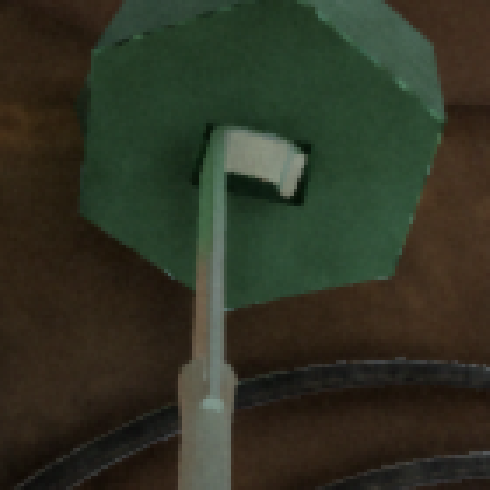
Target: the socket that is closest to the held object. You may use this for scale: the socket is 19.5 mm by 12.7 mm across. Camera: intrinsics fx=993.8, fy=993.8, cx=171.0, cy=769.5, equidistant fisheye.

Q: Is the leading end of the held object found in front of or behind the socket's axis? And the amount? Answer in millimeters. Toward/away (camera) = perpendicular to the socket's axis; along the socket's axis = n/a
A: 3.5 mm in front

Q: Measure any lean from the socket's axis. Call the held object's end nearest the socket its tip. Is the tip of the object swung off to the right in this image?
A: No.

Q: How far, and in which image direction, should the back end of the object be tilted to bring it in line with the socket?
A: 6° to the left

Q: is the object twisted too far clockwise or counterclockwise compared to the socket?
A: clockwise

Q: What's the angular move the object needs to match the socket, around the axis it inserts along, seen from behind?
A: 5 degrees counterclockwise
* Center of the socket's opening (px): [252, 165]
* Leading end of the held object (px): [252, 150]
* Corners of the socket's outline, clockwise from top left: [199, 121], [318, 145], [303, 208], [189, 185]
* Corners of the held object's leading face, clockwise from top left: [221, 120], [295, 137], [281, 179], [209, 163]
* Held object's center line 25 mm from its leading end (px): [255, 224]
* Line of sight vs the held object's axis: 26°
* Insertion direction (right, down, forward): [0.15, -0.87, 0.46]
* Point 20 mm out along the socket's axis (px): [240, 222]
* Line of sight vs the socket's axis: 27°
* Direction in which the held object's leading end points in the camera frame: [0.04, -0.88, 0.47]
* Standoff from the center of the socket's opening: 1.4 mm
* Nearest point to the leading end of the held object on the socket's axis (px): [252, 168]
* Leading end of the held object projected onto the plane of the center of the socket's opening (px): [253, 146]
